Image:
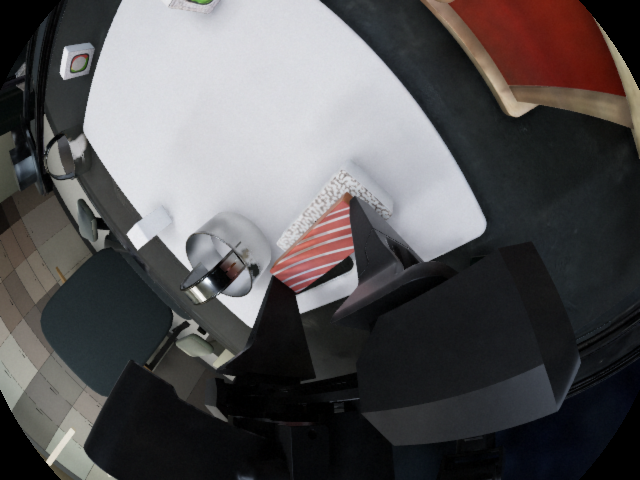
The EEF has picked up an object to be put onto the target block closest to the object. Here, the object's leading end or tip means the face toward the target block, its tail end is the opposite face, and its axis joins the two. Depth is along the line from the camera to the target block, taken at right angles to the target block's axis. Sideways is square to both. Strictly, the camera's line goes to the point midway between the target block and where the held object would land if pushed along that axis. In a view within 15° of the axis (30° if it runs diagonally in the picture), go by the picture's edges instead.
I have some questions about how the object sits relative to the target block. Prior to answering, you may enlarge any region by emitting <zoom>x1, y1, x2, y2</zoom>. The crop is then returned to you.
<zoom>230, 160, 410, 340</zoom>
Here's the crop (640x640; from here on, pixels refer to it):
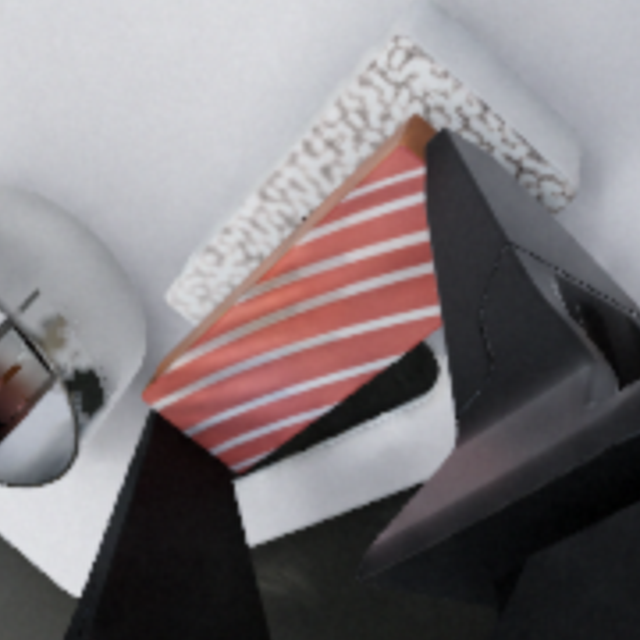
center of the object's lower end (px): (324, 299)

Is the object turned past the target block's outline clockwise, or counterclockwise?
clockwise

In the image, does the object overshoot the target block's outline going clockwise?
Yes.

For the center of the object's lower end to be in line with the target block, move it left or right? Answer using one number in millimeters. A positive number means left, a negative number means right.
-0.1
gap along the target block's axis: 2.5 mm

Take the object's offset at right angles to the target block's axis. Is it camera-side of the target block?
No.

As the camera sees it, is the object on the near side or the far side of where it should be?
the far side
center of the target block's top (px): (348, 252)
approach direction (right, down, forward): [0.28, -0.54, 0.79]
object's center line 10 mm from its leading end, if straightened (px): (306, 333)
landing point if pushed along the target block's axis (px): (328, 290)
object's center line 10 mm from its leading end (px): (308, 335)

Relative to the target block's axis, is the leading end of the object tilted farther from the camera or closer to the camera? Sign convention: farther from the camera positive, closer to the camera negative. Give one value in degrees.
-1
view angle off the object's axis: 40°
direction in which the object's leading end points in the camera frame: [0.26, -0.57, 0.78]
